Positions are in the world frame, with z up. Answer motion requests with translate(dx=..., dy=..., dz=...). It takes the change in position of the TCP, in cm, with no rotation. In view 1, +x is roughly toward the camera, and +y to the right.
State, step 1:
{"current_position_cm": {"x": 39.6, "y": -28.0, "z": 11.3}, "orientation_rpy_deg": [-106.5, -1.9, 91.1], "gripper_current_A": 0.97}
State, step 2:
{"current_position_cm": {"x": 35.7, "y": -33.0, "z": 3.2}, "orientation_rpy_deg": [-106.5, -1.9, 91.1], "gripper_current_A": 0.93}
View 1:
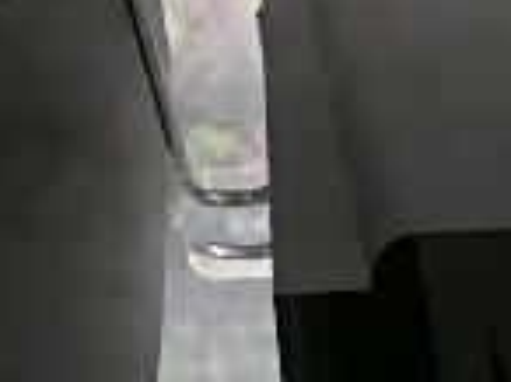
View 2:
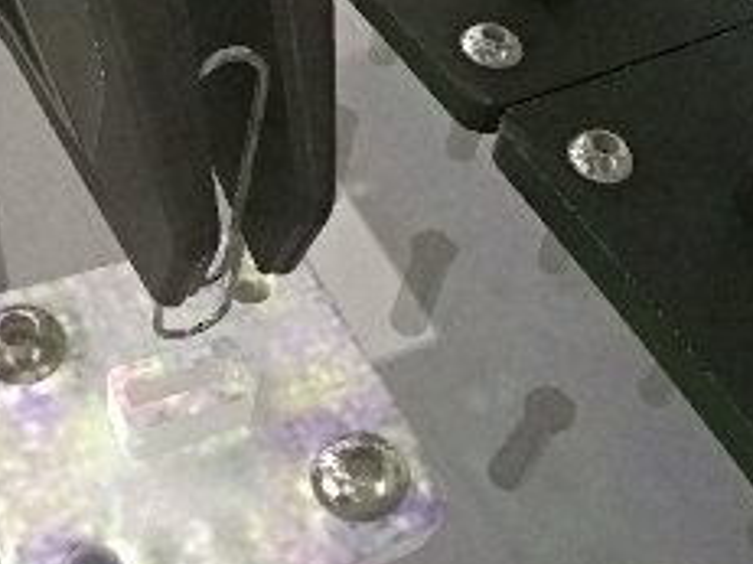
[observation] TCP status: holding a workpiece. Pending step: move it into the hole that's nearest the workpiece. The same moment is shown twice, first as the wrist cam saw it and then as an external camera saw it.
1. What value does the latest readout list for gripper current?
0.93 A

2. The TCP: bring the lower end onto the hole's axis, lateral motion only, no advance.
translate(dx=-0.4, dy=0.2, dz=0.0)

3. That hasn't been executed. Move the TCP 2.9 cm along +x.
translate(dx=2.9, dy=0.0, dz=0.0)

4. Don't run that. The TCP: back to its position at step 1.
translate(dx=3.9, dy=5.0, dz=8.1)
